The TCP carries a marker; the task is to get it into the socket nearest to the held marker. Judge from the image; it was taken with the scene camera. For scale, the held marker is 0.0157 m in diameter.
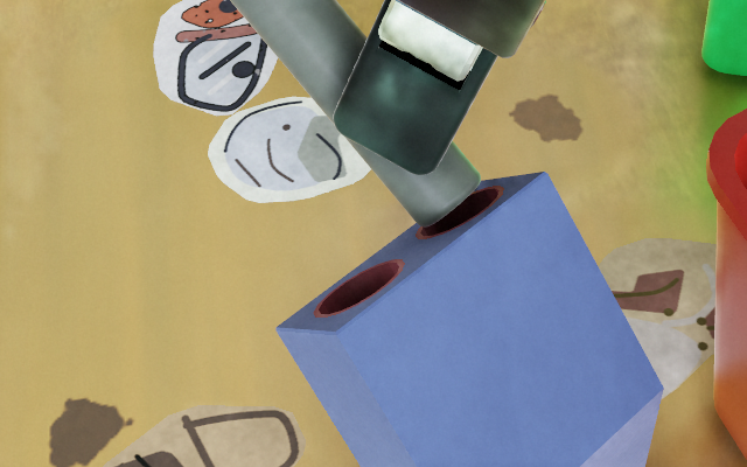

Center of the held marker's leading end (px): (453,205)
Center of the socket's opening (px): (459,212)
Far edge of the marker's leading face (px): (452,201)
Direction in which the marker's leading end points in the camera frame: [0.64, 0.76, 0.07]
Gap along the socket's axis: 1.8 mm
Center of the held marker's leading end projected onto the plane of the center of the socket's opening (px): (458,213)
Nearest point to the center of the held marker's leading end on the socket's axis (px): (455,204)
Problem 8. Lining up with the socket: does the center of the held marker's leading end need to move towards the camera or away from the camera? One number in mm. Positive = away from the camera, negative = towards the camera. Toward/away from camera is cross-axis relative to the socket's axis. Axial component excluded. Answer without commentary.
0.2
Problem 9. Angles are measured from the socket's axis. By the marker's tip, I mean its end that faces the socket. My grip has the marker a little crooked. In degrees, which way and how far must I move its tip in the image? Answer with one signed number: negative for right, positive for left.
10°
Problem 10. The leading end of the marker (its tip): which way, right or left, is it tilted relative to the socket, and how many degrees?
Right, 10°
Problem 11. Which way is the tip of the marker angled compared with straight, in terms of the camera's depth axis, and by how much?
Toward the camera, 8°
